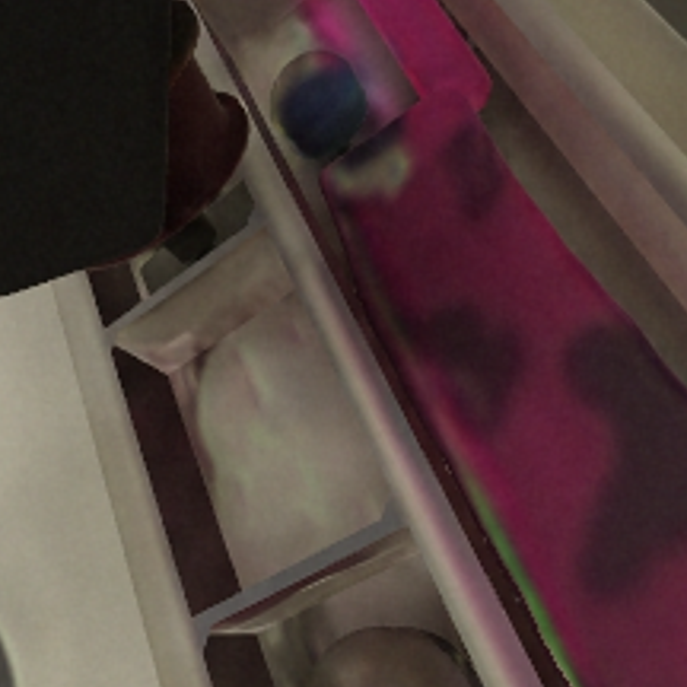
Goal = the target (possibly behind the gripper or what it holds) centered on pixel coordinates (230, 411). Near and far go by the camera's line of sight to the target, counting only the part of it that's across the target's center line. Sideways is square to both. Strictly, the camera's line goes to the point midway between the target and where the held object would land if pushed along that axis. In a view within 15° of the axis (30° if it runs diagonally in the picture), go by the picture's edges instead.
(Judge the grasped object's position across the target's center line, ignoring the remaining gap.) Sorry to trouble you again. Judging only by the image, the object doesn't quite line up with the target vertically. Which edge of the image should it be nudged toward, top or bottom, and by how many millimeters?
Bottom, 13.5 mm
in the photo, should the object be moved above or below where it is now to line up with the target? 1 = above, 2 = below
2
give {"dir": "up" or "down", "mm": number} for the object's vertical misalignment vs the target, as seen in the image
{"dir": "up", "mm": 13.5}
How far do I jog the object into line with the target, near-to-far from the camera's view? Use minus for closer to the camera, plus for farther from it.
+0.9 mm
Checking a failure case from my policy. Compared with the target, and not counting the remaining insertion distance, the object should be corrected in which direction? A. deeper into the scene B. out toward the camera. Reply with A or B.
A
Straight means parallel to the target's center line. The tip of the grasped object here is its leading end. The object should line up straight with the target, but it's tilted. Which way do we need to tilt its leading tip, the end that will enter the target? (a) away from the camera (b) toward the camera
a
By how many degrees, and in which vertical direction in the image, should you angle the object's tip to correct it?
13° up
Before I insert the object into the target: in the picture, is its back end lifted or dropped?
Lifted
